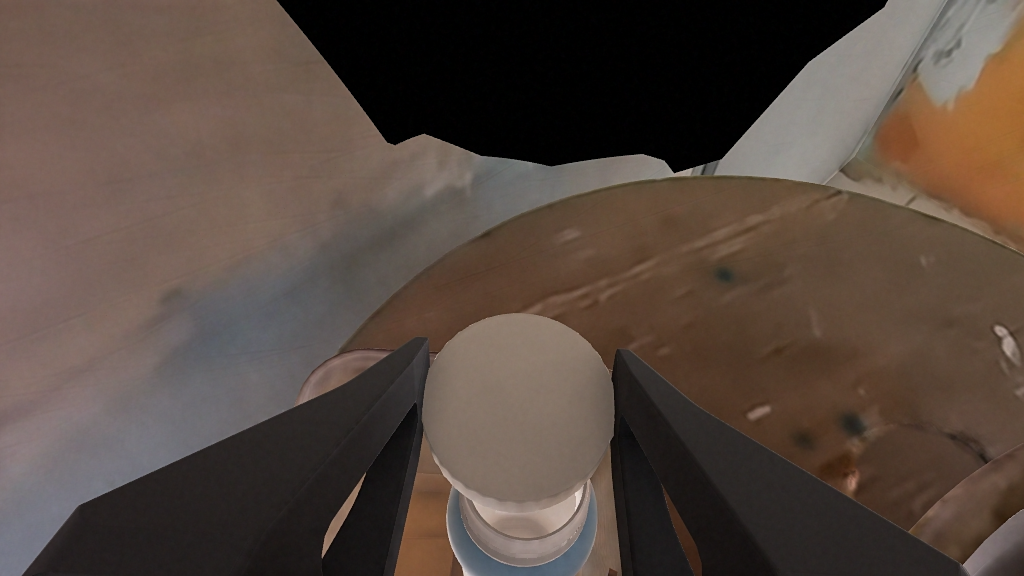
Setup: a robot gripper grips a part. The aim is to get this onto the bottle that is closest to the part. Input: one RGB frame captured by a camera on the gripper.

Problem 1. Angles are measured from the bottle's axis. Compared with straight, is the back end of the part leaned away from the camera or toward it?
Toward the camera
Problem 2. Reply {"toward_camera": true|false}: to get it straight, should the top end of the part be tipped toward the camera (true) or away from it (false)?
{"toward_camera": false}
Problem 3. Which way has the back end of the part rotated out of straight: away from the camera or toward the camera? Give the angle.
Toward the camera, 5.7°
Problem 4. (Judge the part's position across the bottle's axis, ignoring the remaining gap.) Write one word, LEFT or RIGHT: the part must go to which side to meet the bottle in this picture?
RIGHT
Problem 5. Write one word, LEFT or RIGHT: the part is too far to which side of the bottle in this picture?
LEFT
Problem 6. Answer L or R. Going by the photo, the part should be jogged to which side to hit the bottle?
R
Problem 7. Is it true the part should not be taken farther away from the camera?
Yes
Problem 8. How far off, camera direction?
2 mm too far from the camera.
